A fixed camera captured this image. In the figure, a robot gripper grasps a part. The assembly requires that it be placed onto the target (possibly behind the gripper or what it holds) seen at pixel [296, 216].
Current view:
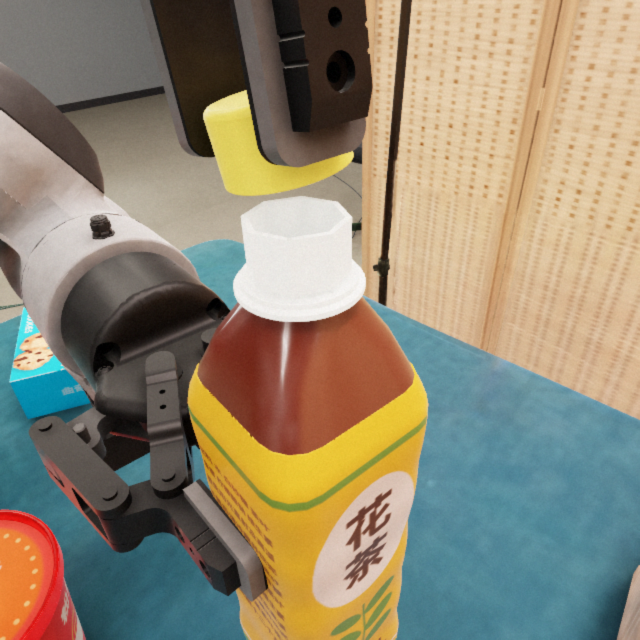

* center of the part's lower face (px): x=289, y=170
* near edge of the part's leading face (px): x=289, y=190
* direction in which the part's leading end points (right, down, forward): [0.22, 0.82, 0.53]
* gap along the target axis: 8 mm
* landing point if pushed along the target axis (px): x=290, y=202
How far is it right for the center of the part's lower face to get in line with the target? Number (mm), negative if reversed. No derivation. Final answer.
1
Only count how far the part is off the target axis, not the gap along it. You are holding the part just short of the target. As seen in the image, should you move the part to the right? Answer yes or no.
Yes
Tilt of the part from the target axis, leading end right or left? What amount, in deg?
11° right
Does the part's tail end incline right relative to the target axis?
no
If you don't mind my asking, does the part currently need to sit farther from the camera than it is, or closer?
closer
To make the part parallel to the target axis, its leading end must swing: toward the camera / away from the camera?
away
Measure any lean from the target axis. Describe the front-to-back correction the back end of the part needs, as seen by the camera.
Leaning toward the camera
